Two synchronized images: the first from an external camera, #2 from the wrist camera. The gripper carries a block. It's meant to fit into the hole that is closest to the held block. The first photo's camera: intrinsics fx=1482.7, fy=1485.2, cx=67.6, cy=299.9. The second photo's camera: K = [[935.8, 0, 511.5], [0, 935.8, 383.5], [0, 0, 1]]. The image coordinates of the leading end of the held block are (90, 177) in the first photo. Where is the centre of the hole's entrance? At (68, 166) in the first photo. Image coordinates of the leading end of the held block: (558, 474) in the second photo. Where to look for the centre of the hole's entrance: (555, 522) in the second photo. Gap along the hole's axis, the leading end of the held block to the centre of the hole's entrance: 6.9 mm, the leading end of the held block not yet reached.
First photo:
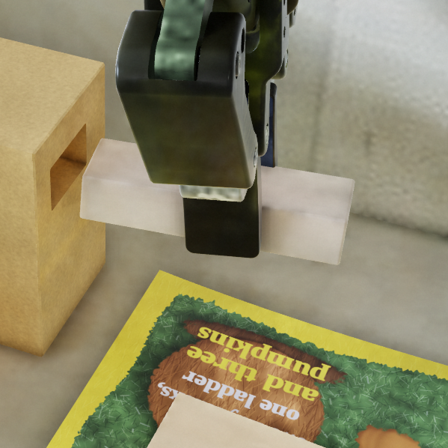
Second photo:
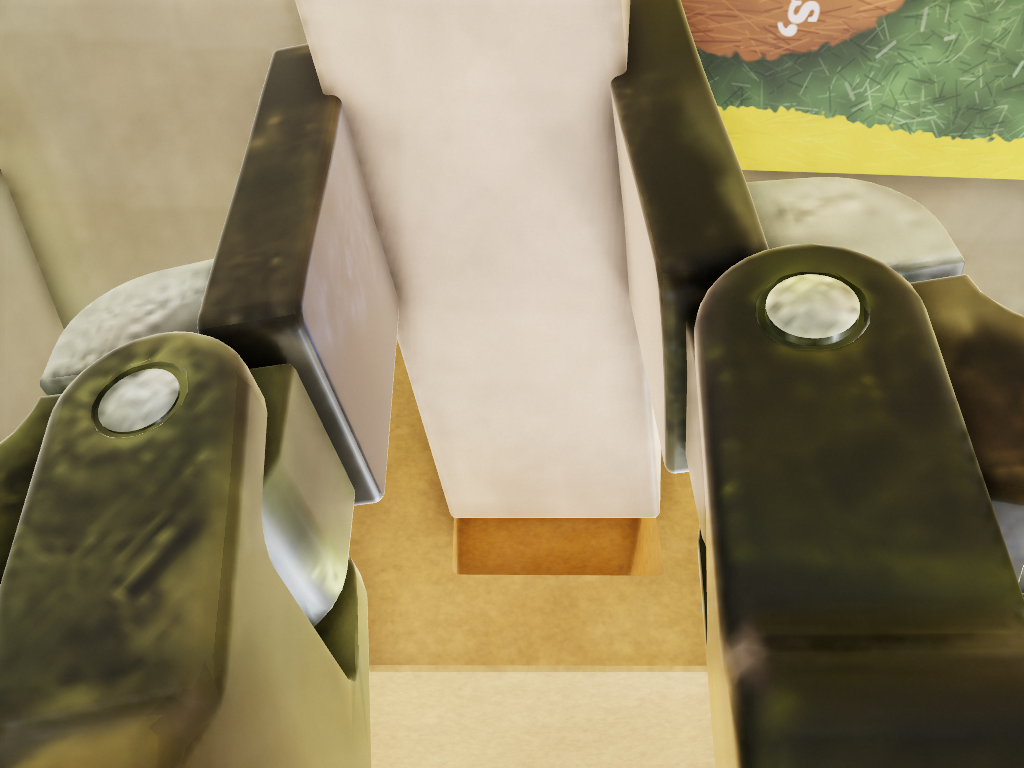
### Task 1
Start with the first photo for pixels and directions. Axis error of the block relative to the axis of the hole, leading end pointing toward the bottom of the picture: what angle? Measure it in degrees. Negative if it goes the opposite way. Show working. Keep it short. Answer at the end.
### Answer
Leading end at (90, 177)
50 mm back along its center line: (255, 206)
If it were straight, that would be at (248, 220)
The difference has a component of 15.5 px toward the top of the picture
At about 3.46 px/mm, that's 15.5 / 3.46 = 4.5 mm
Its tail end leans asin(4.5 / 50) = 5° that way, so its leading end points toward the bottom of the picture
So: +5
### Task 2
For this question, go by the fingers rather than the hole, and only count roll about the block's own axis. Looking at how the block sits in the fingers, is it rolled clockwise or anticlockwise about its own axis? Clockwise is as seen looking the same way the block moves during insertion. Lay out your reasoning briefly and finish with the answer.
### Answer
Across its leading end, its midline runs from (88, 198) to (91, 155)
Square in the fingers, that would run from (89, 196) to (90, 157)
So it's rolled about 8° clockwise
So: clockwise
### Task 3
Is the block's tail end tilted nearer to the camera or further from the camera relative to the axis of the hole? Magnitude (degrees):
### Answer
further, 10°
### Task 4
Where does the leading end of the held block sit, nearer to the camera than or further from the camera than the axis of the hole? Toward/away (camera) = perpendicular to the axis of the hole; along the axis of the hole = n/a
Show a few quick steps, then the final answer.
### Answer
The first photo: leading end at (90, 177), hole at (68, 166)
The second photo: leading end at (558, 474), hole at (555, 522)
Let g be the gap along the axis, d the offset away from the first photo's camera, and s the offset downward in the first photo
s ≈ 1.4 mm
In the first photo it looks 6.9 mm out along the axis: 0.94 g + 0.34 d = 6.9
In the second photo it looks -0.3 mm across the axis (right is positive): -0.84 d + 0.55 s = -0.3
Solving: g = 6.9 mm, d = 1.3 mm
So: further
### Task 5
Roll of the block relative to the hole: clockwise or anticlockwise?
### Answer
clockwise
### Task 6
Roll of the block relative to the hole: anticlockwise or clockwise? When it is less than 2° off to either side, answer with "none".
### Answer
clockwise
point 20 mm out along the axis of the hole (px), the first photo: (130, 183)
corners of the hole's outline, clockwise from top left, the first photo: (86, 122), (86, 164), (51, 211), (49, 169)
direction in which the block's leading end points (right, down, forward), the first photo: [-0.97, -0.18, 0.17]
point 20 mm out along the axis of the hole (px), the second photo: (567, 408)
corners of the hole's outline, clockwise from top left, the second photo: (455, 473), (649, 475), (665, 575), (451, 574)
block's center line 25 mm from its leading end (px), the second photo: (529, 310)
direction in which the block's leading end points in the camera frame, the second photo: [0.15, 0.74, 0.65]
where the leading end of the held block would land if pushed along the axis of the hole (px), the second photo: (554, 510)
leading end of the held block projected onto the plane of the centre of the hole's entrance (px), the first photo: (69, 171)
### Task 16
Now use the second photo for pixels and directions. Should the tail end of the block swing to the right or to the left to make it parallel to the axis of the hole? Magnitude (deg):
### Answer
right, 11°
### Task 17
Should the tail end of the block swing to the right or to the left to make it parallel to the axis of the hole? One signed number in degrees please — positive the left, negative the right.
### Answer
-11
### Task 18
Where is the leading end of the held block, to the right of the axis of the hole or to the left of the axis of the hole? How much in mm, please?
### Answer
left, 0.3 mm
